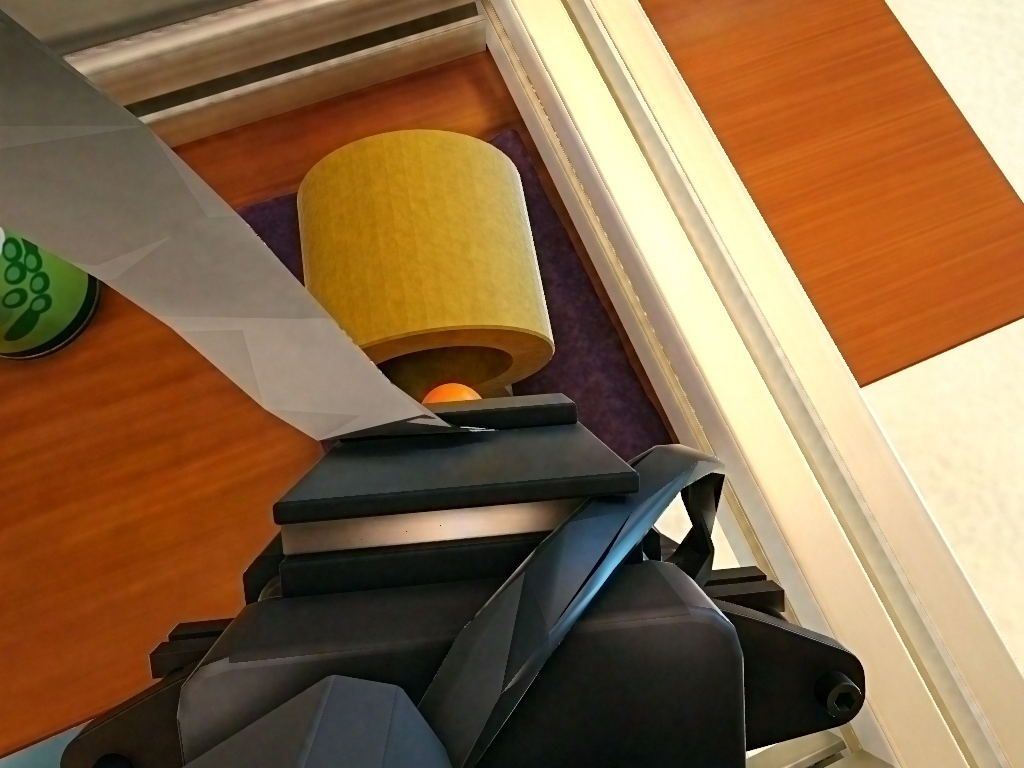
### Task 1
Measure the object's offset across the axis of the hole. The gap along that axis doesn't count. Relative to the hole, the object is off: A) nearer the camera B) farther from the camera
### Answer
A
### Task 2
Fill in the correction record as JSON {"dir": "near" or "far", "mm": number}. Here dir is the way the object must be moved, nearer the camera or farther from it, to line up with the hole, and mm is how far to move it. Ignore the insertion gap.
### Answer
{"dir": "far", "mm": 13.8}
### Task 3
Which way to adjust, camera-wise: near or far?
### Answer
Far.
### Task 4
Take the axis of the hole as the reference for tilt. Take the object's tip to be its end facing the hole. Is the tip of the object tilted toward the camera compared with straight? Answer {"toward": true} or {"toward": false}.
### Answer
{"toward": true}
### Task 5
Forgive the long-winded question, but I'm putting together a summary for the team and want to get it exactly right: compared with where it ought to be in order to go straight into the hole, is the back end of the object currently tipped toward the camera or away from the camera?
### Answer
Away
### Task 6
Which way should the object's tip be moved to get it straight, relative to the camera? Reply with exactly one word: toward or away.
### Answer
away
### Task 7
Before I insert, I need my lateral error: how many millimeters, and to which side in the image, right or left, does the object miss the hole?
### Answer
1.8 mm, right
